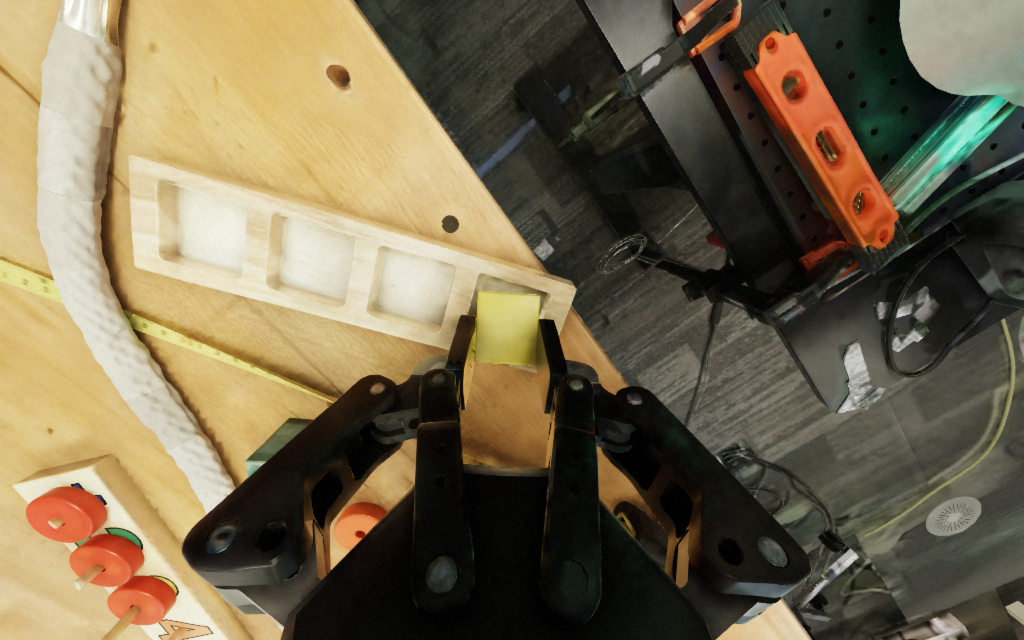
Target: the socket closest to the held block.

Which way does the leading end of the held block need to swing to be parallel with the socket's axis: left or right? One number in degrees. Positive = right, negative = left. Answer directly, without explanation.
1

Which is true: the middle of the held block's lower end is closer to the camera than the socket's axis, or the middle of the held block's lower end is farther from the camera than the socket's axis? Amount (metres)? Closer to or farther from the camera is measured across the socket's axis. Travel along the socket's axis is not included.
Closer, 0.0002 m

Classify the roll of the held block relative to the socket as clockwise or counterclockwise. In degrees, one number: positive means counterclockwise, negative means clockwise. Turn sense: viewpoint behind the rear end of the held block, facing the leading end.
13

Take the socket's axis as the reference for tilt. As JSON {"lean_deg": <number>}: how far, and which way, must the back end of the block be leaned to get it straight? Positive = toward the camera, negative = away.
{"lean_deg": -14}

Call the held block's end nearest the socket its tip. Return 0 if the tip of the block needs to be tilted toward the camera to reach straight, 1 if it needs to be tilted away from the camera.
0

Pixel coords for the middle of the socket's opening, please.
[504, 317]

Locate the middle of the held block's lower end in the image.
[506, 325]

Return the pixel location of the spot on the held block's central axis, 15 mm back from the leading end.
[507, 328]

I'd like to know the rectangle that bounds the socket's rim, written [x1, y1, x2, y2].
[459, 271, 551, 358]

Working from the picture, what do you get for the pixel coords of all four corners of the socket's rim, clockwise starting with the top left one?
[478, 271], [551, 293], [528, 358], [459, 339]

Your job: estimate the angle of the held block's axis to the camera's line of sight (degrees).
5°

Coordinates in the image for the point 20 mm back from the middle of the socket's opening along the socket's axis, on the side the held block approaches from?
[505, 330]

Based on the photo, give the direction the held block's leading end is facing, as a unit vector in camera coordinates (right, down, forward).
[-0.05, -0.08, 1.00]

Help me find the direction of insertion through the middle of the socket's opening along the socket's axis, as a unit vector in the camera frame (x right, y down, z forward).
[-0.02, -0.32, 0.95]

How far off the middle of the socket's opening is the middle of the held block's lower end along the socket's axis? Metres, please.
0.0132 m

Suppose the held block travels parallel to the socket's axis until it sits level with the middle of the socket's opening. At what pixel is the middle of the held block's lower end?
[505, 316]

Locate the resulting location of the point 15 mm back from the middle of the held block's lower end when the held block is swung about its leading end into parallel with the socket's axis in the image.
[506, 336]
